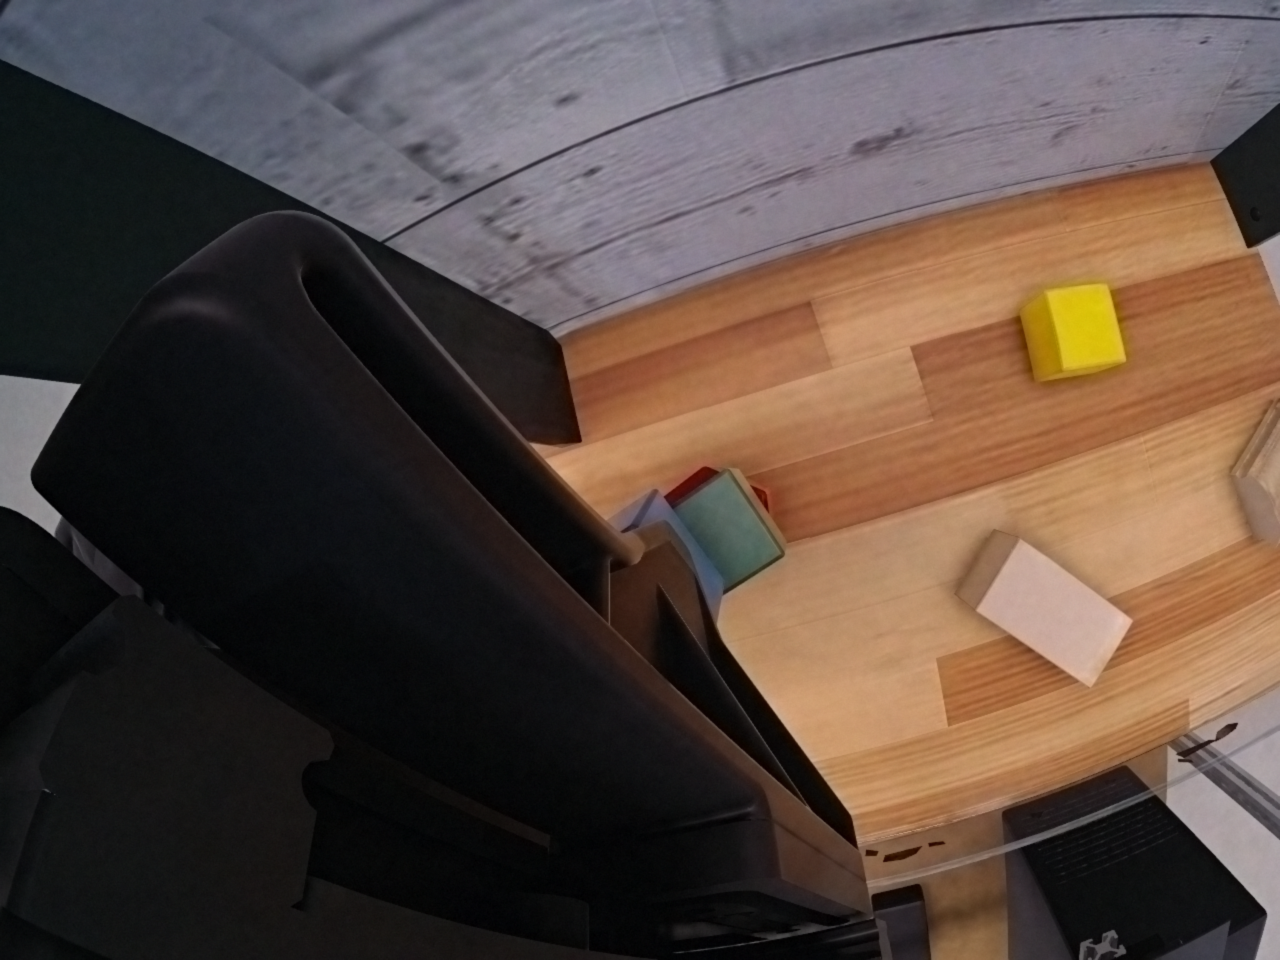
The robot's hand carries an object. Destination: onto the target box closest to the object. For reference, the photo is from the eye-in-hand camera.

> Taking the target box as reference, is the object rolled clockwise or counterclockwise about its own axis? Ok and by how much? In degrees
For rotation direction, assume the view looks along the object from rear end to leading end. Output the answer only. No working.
Clockwise, 1°

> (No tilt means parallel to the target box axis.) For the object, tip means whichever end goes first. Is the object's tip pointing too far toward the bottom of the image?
No

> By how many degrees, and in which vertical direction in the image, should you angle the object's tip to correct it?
15° down

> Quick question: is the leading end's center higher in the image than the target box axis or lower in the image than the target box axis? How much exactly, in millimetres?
Lower, 4.7 mm

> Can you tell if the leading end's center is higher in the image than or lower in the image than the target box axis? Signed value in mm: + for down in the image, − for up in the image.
4.7
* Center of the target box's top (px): (712, 540)
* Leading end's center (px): (647, 562)
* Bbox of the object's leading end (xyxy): [569, 485, 726, 632]
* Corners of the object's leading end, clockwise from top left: (569, 543), (656, 485), (726, 581), (638, 632)
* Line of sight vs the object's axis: 26°
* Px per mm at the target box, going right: 3.7
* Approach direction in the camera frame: [0.25, -0.02, 0.97]
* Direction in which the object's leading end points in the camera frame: [0.19, -0.27, 0.94]

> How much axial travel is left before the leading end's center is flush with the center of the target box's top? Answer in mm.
Hard to tell from nearly end-on: roughly 0 to 16 mm. A side view would settle it.
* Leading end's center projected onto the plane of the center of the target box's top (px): (658, 556)
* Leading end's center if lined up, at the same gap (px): (705, 546)
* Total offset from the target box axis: 15.8 mm
